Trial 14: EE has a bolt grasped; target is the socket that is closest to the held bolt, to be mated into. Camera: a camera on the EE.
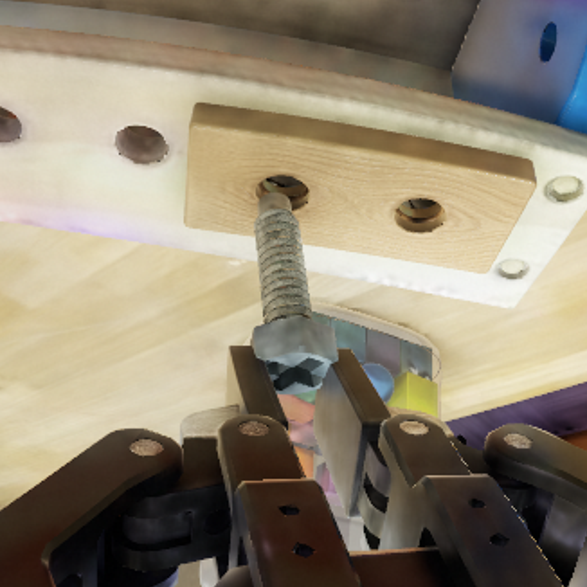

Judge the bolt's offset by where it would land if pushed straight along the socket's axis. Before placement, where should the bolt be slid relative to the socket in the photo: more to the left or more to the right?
It should be slid more to the right.
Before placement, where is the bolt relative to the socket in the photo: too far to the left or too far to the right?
It's too far to the left.
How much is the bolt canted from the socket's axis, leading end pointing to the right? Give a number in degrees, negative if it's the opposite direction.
-10
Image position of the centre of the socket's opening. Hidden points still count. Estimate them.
x=282, y=194
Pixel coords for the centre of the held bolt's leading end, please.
x=273, y=202
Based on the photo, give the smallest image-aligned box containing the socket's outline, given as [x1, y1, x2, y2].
[256, 175, 309, 211]
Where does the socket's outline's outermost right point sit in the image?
x=309, y=197
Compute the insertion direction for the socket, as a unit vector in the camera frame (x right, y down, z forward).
[0.15, -0.85, 0.50]
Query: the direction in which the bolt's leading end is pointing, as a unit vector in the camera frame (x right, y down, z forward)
[-0.02, -0.85, 0.52]
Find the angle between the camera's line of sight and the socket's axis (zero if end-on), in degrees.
47
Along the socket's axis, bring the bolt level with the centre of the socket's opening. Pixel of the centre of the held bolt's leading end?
x=274, y=195
